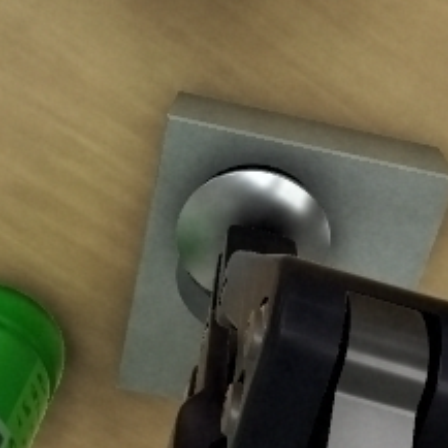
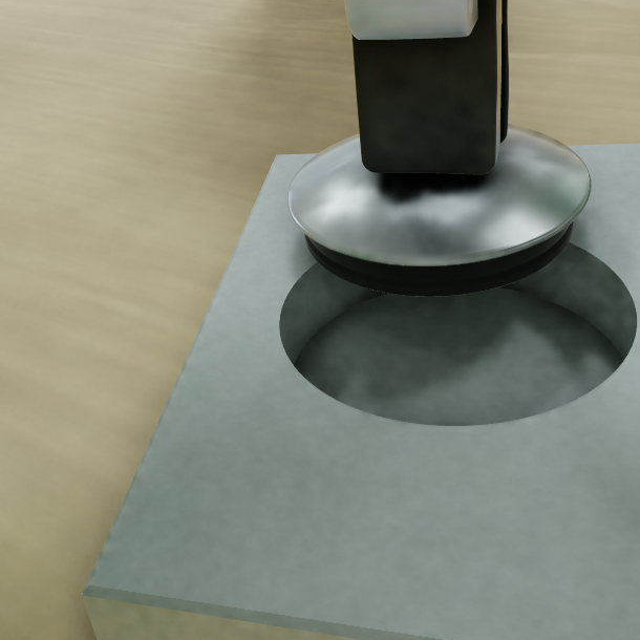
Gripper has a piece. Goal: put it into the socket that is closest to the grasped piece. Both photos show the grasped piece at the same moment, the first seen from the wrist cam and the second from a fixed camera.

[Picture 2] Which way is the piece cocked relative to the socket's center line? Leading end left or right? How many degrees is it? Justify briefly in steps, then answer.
Leading end at (433, 224)
10 mm back along its center line: (431, 175)
If it were straight, that would be at (431, 175)
The difference has a component of 0.7 px right
At about 5.99 px/mm, that's 0.7 / 5.99 = 0.1 mm
Its rear end leans asin(0.1 / 10) = 1° that way, so its leading end points left
Answer: left, 1 degree
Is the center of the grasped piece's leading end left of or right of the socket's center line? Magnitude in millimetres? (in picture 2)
left, 1.6 mm
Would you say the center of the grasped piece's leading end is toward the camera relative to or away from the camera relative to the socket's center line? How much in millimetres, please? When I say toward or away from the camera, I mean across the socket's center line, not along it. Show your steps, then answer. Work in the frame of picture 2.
Picture 2: leading end at (433, 224), socket at (448, 310)
Picture 1: leading end at (253, 223), socket at (251, 279)
Let g be the gap along the axis, d the offset away from picture 2's camera, and s the offset to the right in picture 2
s ≈ -1.6 mm
In picture 2 it looks 15.6 mm out along the axis: 0.8 g + 0.6 d = 15.6
In picture 1 it looks -17.4 mm out along the axis: 0.65 g - 0.76 d + 0.04 s = -17.4
Solving: g = 1.5 mm, d = 24.1 mm
Answer: away, 24.1 mm
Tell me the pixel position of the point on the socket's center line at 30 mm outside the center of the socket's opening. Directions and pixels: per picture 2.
(439, 145)
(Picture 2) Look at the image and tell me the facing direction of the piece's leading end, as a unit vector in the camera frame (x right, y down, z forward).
[0.20, 0.83, 0.52]
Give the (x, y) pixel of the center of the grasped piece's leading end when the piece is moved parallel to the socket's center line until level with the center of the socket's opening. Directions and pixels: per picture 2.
(434, 231)
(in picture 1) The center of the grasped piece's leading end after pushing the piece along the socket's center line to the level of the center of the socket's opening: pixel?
(253, 221)
